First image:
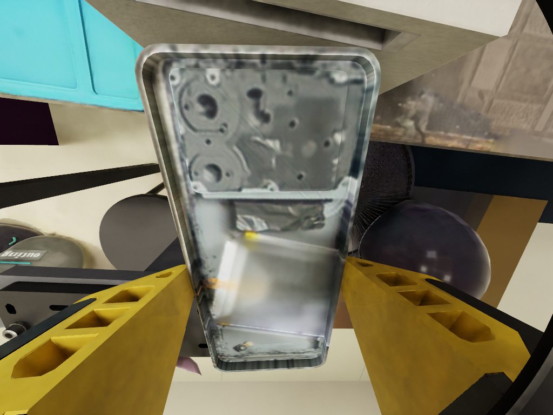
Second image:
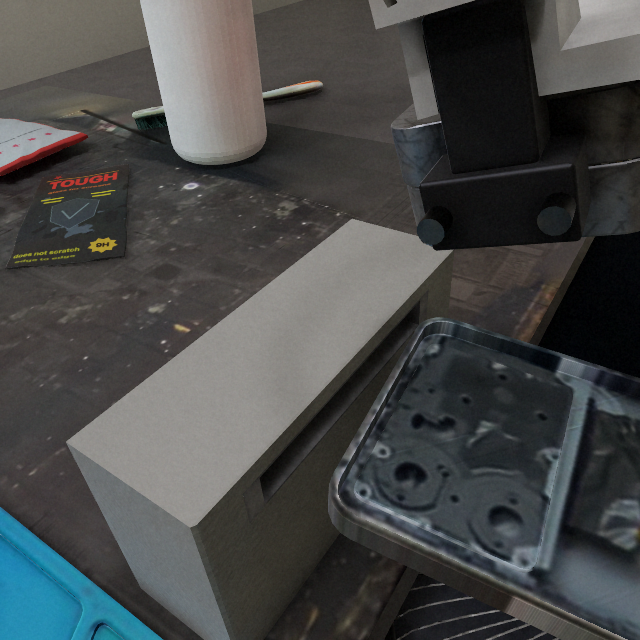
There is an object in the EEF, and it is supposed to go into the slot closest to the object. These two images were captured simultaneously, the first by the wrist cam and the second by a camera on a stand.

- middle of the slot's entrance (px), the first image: (265, 16)
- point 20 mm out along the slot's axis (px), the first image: (258, 92)
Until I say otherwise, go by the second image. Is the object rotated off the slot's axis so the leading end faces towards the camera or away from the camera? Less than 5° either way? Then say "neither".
towards
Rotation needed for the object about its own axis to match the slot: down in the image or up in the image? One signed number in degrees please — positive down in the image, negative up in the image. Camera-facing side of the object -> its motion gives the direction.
0
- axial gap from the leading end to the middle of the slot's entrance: 8 mm
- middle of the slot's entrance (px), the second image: (353, 387)
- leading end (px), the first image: (262, 49)
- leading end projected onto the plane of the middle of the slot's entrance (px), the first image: (265, 15)
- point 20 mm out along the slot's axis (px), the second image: (418, 415)
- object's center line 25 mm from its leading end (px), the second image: (469, 433)
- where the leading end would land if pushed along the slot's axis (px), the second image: (353, 387)
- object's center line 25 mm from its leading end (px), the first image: (264, 135)
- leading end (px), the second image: (379, 399)
